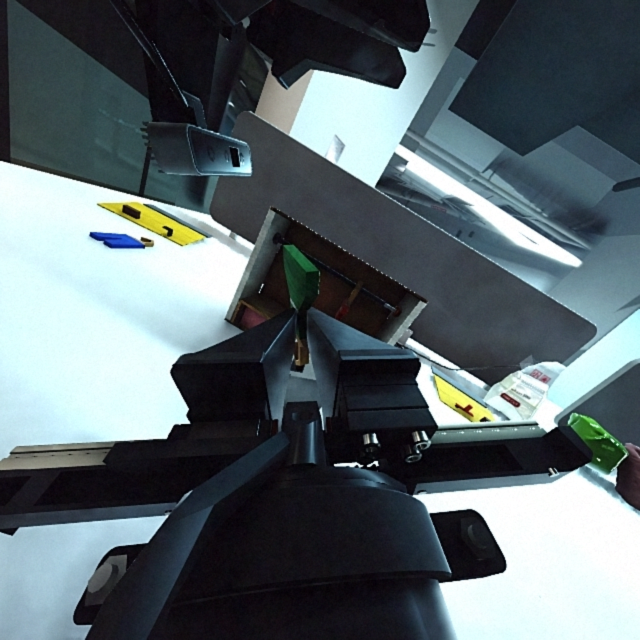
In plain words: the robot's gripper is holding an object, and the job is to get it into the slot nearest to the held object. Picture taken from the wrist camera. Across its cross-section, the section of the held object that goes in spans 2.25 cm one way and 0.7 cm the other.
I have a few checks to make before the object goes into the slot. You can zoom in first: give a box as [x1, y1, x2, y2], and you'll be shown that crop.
[230, 270, 380, 420]
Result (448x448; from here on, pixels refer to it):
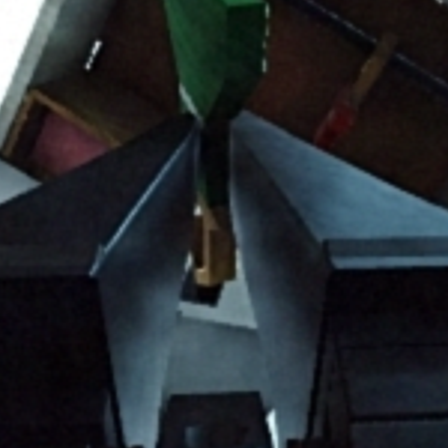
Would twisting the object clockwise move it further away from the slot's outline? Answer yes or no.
No
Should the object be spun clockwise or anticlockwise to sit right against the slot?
clockwise
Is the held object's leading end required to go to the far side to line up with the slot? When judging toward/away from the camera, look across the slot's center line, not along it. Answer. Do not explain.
yes
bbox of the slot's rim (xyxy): [179, 233, 237, 302]
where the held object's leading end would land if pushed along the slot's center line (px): (209, 296)
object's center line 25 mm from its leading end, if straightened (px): (208, 207)
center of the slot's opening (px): (209, 265)
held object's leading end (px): (209, 281)
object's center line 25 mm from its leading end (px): (208, 208)
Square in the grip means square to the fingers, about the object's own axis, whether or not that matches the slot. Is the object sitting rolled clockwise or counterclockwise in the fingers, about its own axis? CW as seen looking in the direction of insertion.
counterclockwise
